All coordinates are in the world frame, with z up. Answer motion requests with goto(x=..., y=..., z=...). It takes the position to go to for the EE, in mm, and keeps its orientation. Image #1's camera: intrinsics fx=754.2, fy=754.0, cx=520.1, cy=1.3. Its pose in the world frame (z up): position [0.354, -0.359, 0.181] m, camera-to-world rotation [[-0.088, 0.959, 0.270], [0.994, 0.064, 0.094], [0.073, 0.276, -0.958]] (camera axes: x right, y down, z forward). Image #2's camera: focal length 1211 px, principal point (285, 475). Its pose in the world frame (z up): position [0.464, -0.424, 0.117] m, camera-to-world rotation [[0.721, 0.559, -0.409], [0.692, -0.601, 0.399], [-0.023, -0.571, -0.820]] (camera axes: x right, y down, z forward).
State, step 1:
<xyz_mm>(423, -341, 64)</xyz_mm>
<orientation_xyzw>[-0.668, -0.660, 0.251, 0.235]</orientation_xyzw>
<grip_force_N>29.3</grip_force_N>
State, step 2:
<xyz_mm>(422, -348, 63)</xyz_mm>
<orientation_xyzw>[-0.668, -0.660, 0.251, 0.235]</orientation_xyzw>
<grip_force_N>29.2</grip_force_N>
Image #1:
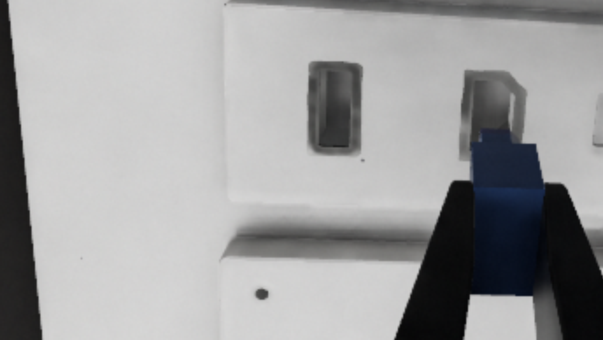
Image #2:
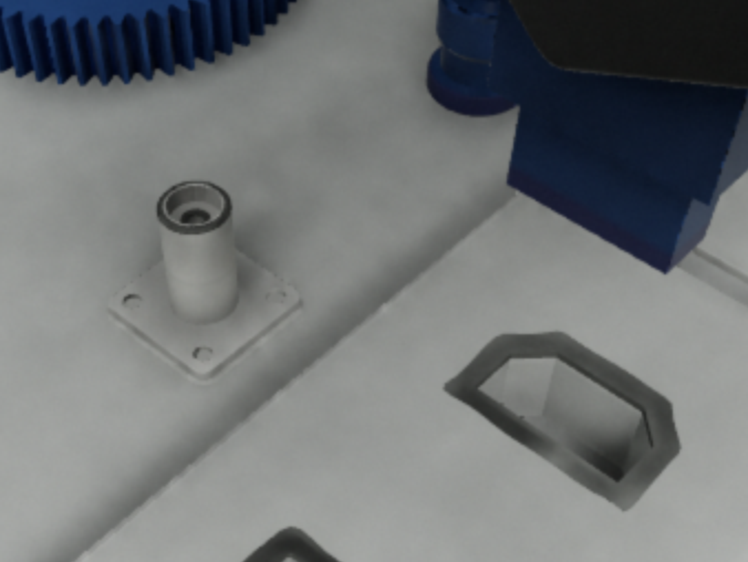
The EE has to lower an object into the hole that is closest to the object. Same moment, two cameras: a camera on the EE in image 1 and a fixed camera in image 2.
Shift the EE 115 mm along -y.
goto(x=422, y=-463, z=63)
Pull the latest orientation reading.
[-0.668, -0.660, 0.251, 0.235]
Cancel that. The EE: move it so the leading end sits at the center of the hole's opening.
goto(x=424, y=-348, z=36)
